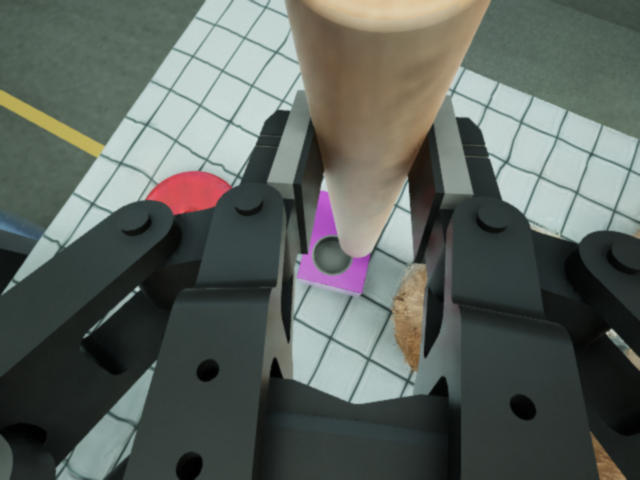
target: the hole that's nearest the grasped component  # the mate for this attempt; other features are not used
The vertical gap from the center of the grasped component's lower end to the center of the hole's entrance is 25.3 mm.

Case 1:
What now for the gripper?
Swing the grasped component's top 4.7° right and 4.4° toward the top of the picture, pivoting on its lower end. Shift the grasped component 18.3 mm left and 6.9 mm toward the bottom of the picture. Then guide it straight in.
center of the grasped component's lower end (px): (357, 239)
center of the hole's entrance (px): (332, 254)
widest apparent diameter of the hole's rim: 38 px
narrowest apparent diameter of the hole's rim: 37 px
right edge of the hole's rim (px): (351, 254)
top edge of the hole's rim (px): (332, 236)
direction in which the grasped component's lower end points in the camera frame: [0.09, 0.15, 0.98]
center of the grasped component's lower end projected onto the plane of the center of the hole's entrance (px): (354, 246)
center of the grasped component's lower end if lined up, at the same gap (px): (333, 248)
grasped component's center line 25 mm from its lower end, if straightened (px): (360, 231)
